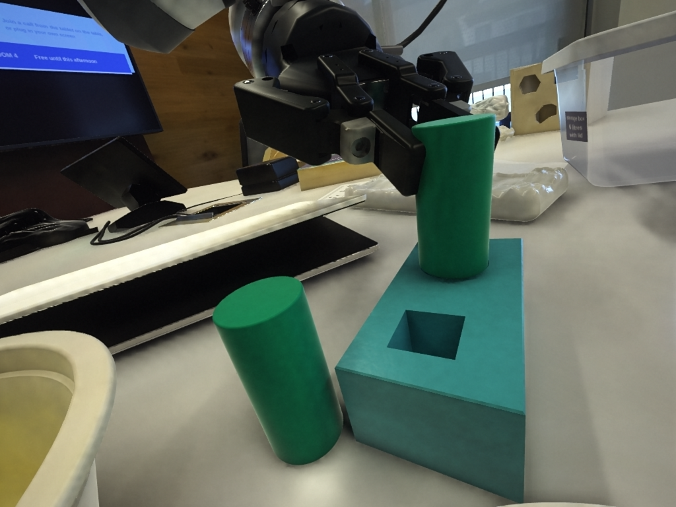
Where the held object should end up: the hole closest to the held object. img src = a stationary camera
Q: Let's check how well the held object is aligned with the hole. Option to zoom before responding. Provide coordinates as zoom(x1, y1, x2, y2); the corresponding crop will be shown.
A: zoom(350, 110, 580, 340)
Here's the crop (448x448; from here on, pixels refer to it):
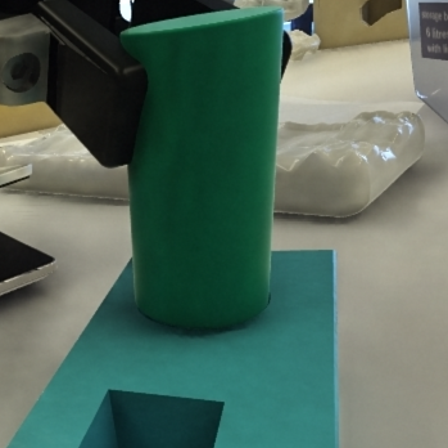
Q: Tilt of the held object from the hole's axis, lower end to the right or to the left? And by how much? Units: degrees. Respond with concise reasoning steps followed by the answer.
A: Lower end at (199, 297)
50 mm back along its center line: (198, 66)
If it were straight, that would be at (179, 69)
The difference has a component of 18.8 px to the right
At about 5.6 px/mm, that's 18.8 / 5.6 = 3.4 mm
Its back end leans asin(3.4 / 50) = 4° that way, so its lower end points to the left
=> 4° left
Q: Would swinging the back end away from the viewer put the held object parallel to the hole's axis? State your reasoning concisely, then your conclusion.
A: Lower end at (199, 297)
50 mm back along its center line: (198, 66)
If it were straight, that would be at (179, 69)
The difference has a component of 0.8 px toward the viewer
At about 0.59 px/mm, that's 0.8 / 0.59 = 1.4 mm
Its back end leans asin(1.4 / 50) = 2° that way, so its lower end points away from the viewer
=> Yes
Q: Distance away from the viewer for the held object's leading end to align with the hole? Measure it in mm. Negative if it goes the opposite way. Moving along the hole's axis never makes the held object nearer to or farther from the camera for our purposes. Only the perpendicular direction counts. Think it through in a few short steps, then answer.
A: Lower end at (199, 297), hole at (200, 297)
Gap along the axis ≈ 1.7 mm
Pushed straight in, it lands at (199, 303)
Its miss has a component of 6.3 px toward the viewer
Scale that way ≈ 1.99 px/mm
Offset = 6.3 / 1.99 = 3.2 mm
=> 3.2
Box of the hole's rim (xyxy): [136, 271, 270, 328]
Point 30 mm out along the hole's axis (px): (190, 172)
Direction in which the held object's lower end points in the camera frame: [0.16, 0.89, 0.42]
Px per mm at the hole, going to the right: 4.6
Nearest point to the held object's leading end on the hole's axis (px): (200, 291)
